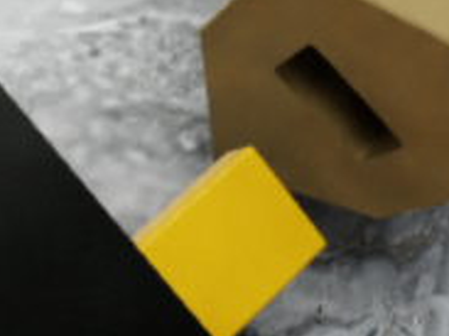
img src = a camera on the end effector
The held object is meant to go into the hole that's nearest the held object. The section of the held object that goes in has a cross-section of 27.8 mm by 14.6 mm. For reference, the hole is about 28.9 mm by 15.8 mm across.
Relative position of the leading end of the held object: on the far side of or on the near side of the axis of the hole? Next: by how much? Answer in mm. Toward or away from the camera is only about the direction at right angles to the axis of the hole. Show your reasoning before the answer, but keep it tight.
Leading end at [277, 196], hole at [337, 106]
Gap along the axis ≈ 17.1 mm
Pushed straight in, it lands at [316, 143]
Its miss has a component of 42.6 px to the far side
Scale that way ≈ 2.57 px/mm
Offset = 42.6 / 2.57 = 16.6 mm
=> Far side, 16.6 mm

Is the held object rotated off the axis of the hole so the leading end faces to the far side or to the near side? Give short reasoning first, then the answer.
Leading end at [277, 196]
20 mm back along its center line: [213, 257]
If it were straight, that would be at [226, 264]
The difference has a component of 3.9 px to the far side
At about 1.63 px/mm, that's 3.9 / 1.63 = 2.4 mm
Its back end leans asin(2.4 / 20) = 7° that way, so its leading end points to the near side
=> Near side

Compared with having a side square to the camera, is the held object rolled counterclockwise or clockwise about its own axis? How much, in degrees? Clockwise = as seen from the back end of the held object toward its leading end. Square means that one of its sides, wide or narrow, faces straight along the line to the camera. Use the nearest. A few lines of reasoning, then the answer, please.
Across its leading end, its midline runs from [239, 147] to [314, 243]
Square to the camera, that would run from [234, 150] to [320, 242]
So it's rolled about 15° clockwise
=> Clockwise, 15 deg

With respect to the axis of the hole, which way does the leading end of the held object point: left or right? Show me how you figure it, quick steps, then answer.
Leading end at [277, 196]
20 mm back along its center line: [213, 257]
If it were straight, that would be at [226, 264]
The difference has a component of 14.9 px left
At about 4.74 px/mm, that's 14.9 / 4.74 = 3.1 mm
Its back end leans asin(3.1 / 20) = 9° that way, so its leading end points right
=> Right
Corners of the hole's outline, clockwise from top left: [271, 69], [310, 43], [405, 146], [359, 162]
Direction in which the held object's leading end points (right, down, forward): [0.74, -0.66, 0.14]
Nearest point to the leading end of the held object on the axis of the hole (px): [297, 162]
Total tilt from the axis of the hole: 11 deg
